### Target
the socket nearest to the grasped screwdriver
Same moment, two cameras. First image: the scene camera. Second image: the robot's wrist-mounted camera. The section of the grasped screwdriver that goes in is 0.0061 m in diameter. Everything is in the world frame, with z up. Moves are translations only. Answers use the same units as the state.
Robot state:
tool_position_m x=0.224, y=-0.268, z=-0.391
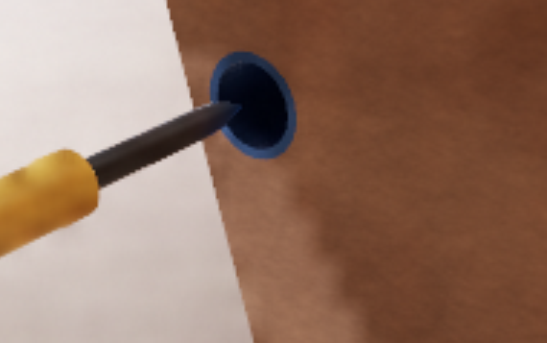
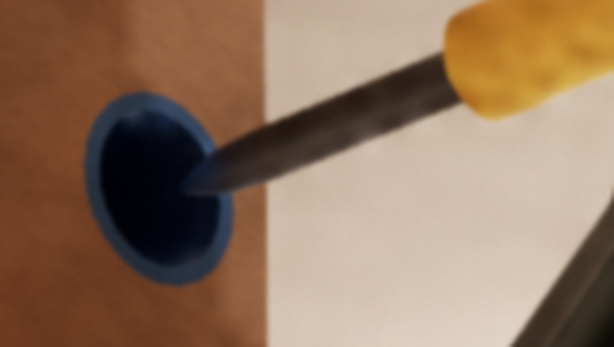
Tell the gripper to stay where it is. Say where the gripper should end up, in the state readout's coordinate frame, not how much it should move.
x=0.224, y=-0.268, z=-0.391
